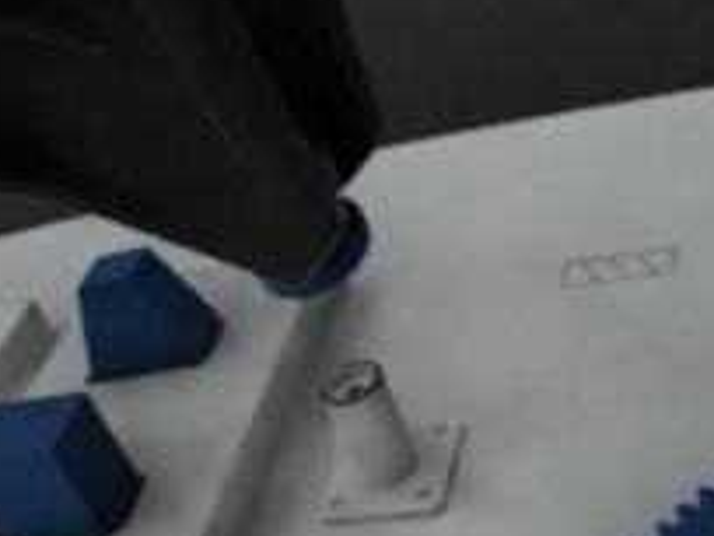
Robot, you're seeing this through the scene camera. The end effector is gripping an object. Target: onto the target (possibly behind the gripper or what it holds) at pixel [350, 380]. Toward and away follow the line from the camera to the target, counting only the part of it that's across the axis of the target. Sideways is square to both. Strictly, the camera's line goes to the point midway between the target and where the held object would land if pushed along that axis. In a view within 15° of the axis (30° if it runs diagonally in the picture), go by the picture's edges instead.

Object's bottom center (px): (315, 255)
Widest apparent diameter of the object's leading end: 123 px
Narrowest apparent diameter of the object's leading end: 77 px
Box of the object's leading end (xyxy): [260, 211, 372, 302]
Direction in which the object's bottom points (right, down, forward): [0.27, 0.59, 0.76]
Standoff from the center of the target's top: 19.0 mm
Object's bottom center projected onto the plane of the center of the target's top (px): (370, 379)

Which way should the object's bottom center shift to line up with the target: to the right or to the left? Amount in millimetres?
Left, 2.3 mm

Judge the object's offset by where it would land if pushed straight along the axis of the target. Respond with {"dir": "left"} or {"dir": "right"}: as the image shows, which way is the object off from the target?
{"dir": "right"}

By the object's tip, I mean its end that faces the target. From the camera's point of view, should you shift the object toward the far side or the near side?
The far side

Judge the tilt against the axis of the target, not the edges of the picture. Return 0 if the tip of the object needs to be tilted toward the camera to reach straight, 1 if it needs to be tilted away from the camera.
0
